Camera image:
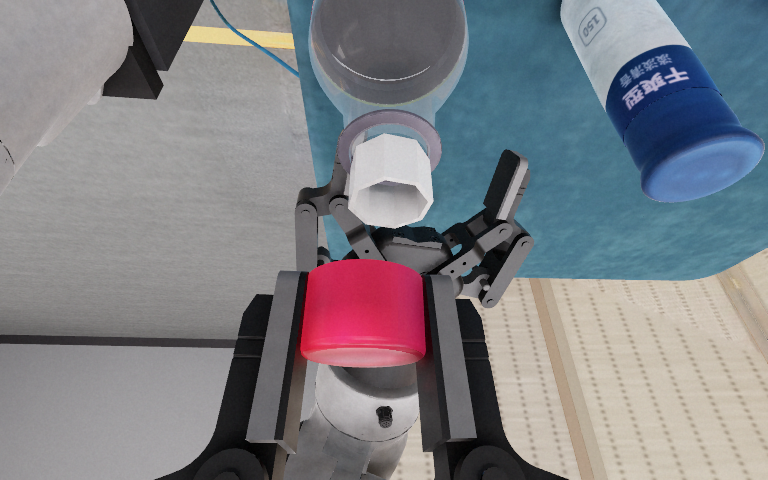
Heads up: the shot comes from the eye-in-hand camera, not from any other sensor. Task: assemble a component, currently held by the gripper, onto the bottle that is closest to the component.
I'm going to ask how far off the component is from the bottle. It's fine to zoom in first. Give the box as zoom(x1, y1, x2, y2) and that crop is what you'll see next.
zoom(200, 130, 460, 390)
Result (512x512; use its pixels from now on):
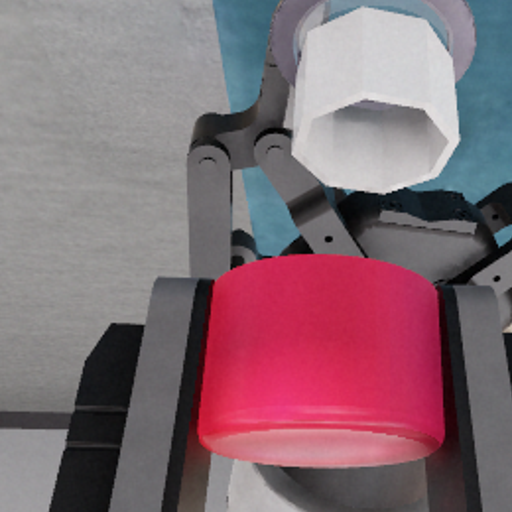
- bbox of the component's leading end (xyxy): [210, 254, 438, 337]
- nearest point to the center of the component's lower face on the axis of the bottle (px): [376, 291]

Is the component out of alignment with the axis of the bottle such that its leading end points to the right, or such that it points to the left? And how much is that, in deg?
right, 0.4°
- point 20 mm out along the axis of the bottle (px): [375, 269]
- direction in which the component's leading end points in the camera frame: [0.01, -0.89, 0.46]
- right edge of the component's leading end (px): [438, 302]

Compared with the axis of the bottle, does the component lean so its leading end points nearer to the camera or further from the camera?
nearer

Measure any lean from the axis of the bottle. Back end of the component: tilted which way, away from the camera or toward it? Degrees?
Away from the camera, 4.0°

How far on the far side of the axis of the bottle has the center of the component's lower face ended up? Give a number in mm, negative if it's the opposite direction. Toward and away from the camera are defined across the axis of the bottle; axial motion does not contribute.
3.2
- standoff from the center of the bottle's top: 23.1 mm
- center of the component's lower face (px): [325, 301]

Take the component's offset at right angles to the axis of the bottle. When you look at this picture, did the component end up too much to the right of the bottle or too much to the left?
left

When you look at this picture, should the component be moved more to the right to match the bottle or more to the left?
right
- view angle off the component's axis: 69.1°
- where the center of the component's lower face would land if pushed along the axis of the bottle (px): [329, 160]
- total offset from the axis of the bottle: 7.3 mm
